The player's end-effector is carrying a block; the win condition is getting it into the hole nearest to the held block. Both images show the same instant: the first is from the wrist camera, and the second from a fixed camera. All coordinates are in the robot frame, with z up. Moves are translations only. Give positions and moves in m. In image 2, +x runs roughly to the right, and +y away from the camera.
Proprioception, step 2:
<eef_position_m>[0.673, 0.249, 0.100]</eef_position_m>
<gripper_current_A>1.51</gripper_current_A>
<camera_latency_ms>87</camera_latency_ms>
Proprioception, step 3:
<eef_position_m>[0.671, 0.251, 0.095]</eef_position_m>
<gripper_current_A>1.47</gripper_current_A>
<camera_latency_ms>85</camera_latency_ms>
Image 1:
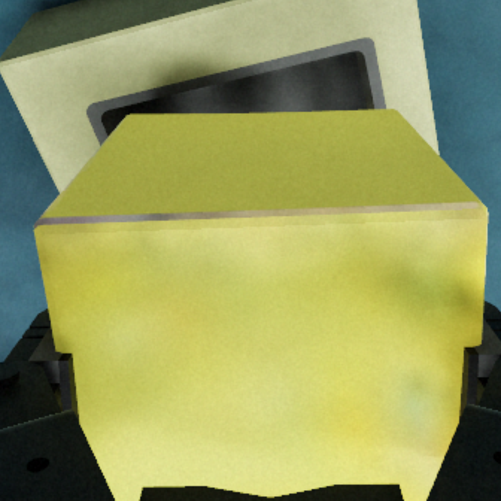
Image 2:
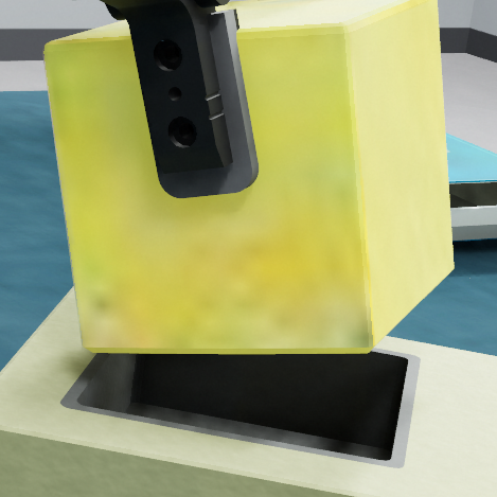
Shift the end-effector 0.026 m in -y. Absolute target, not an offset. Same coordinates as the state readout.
[0.671, 0.225, 0.095]

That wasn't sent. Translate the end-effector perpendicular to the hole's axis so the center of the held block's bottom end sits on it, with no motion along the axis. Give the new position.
[0.668, 0.252, 0.095]

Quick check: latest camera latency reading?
85 ms
